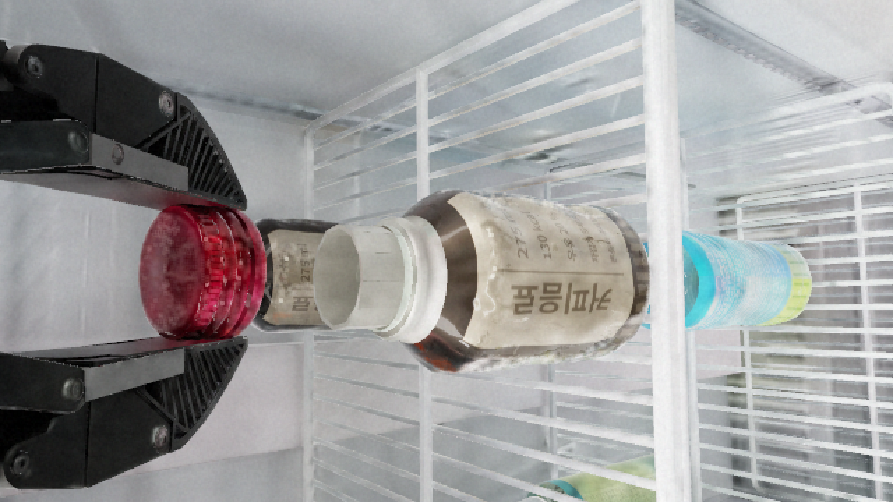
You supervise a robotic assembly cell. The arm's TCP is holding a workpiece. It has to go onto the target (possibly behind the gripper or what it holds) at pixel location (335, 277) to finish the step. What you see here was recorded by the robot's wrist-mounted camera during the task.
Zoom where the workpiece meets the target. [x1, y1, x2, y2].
[130, 100, 500, 470]
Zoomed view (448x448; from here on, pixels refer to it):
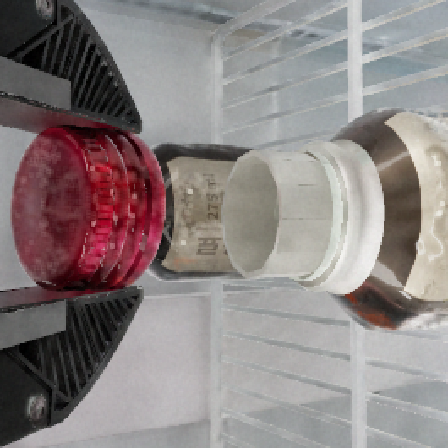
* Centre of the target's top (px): [249, 214]
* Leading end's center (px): [122, 209]
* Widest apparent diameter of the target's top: 129 px
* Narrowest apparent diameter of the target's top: 61 px
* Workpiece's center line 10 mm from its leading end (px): [83, 208]
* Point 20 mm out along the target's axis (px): [175, 212]
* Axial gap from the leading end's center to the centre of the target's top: 29.5 mm
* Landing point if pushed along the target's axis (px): [232, 211]
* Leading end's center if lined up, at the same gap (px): [136, 212]

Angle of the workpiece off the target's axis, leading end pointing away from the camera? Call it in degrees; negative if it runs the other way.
14

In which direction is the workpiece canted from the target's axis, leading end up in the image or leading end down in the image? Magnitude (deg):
0°

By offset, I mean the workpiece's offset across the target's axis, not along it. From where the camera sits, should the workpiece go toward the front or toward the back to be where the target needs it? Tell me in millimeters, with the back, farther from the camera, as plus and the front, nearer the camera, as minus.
-9.8 mm
